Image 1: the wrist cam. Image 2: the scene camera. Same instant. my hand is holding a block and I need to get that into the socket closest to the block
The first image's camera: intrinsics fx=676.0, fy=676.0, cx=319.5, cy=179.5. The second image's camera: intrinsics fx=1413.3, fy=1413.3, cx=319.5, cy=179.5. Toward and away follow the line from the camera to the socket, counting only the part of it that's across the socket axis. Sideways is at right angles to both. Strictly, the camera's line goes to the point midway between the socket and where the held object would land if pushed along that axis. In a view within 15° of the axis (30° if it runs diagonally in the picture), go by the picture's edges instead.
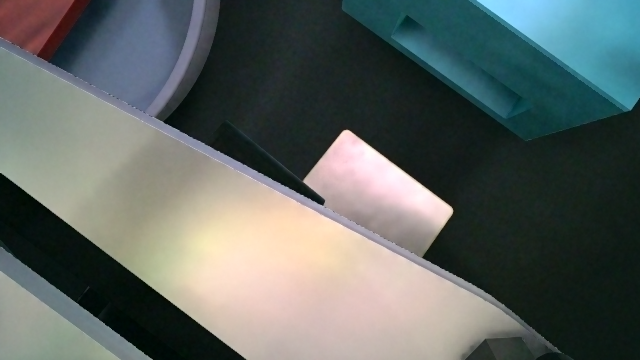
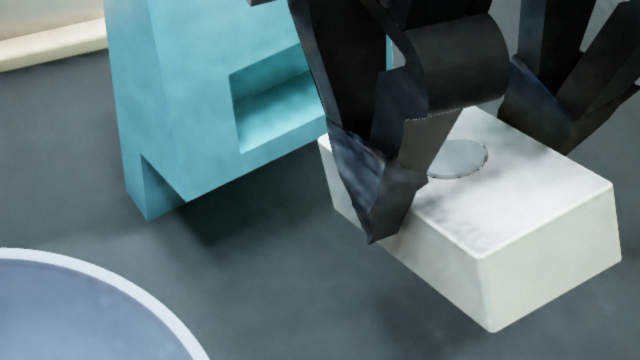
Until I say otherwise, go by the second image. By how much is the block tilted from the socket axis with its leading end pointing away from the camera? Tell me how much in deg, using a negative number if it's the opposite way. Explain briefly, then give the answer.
If it were straight, the block would be seen about 50° from end-on
It's seen about 40° from end-on
Its rear end leans 50 - 40 = 10° closer to the camera, so its leading end points farther from the camera
Answer: 10
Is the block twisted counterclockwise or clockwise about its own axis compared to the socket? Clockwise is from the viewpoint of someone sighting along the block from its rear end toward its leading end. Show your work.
Across its leading end, its midline runs from [323, 173] to [438, 115]
Matched to the socket, that would run from [322, 171] to [438, 117]
So it's rolled about 2° counterclockwise
Answer: counterclockwise
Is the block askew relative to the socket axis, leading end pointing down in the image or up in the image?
down
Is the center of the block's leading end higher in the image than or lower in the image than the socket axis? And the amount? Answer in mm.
higher, 2.3 mm
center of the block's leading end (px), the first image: [393, 176]
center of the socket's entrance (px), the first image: [457, 69]
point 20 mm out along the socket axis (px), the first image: [414, 128]
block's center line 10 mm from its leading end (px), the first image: [371, 204]
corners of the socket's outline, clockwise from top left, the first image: [401, 11], [535, 106], [505, 119], [390, 36]
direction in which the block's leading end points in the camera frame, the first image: [0.61, -0.77, 0.21]
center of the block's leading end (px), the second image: [381, 144]
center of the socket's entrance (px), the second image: [299, 85]
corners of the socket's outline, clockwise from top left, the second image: [227, 74], [359, 15], [365, 94], [240, 154]
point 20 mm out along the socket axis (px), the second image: [342, 121]
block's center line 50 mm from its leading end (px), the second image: [499, 224]
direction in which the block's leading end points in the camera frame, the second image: [-0.49, -0.38, 0.78]
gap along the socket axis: 33.7 mm
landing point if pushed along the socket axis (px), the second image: [308, 81]
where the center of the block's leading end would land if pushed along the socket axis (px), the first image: [465, 75]
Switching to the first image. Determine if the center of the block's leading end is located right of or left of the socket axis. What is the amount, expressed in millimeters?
right, 2.8 mm
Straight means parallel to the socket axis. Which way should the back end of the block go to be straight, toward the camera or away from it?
Away from the camera, by 11°.
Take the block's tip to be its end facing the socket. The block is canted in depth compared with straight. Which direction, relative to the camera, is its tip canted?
Away from the camera
